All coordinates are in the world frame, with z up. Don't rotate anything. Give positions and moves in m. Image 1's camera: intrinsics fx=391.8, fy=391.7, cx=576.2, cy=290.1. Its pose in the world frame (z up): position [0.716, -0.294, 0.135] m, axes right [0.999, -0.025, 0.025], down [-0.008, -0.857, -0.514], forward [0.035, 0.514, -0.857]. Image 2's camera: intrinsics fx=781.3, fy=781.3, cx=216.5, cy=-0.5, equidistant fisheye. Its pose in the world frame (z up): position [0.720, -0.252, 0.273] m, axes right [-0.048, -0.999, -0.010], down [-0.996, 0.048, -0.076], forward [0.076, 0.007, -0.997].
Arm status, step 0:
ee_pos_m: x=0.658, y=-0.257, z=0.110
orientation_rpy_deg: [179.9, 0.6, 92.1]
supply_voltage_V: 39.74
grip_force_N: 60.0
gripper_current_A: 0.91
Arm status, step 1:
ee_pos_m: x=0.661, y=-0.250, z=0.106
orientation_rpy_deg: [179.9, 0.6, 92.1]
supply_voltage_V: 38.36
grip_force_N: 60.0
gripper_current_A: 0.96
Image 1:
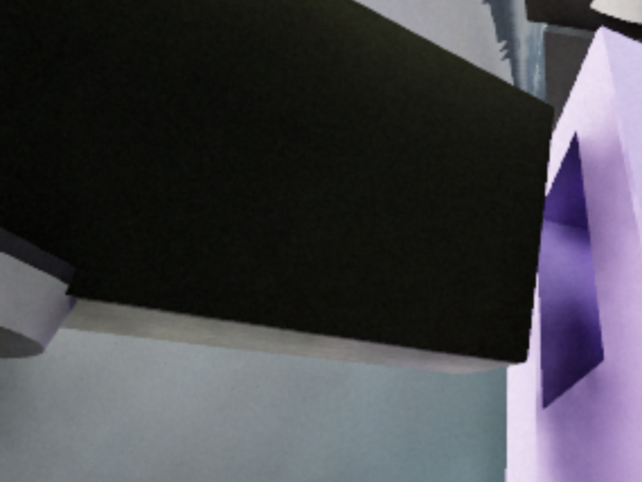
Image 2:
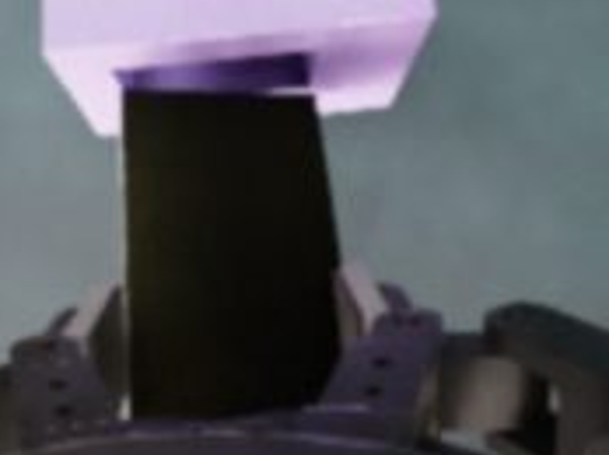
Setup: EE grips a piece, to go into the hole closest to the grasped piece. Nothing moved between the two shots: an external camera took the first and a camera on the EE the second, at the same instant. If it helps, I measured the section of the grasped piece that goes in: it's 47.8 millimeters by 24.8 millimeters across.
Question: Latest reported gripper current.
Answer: 0.96 A
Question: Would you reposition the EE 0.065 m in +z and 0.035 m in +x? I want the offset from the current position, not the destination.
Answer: x=0.035, y=0.000, z=0.065
